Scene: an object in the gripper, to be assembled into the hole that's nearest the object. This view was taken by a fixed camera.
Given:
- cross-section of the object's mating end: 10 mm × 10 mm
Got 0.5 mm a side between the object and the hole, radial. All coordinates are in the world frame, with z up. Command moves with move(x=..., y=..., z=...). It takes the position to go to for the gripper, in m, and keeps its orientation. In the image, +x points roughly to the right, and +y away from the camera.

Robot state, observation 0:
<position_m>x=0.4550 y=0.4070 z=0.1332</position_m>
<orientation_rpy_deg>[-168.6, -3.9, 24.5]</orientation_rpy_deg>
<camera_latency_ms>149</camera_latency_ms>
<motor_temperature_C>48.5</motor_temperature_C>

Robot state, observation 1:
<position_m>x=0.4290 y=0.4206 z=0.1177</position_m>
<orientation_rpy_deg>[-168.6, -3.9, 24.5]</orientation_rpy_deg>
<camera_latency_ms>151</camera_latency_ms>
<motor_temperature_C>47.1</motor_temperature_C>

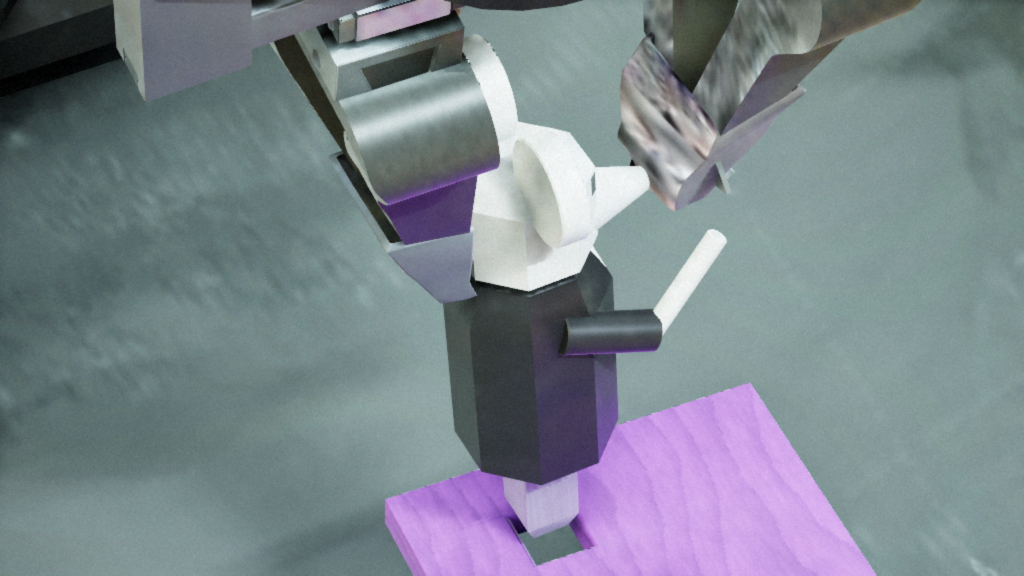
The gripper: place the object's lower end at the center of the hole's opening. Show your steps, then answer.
Now at x=0.4290 y=0.4206 z=0.1177
Move by x=0.0017 y=-0.0013 z=-0.0017
x: 0.4290 + 0.0017 = 0.4307
y: 0.4206 - 0.0013 = 0.4193
z: 0.1177 - 0.0017 = 0.1160
So: move(x=0.4307, y=0.4193, z=0.1160)

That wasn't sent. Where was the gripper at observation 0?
x=0.4550 y=0.4070 z=0.1332
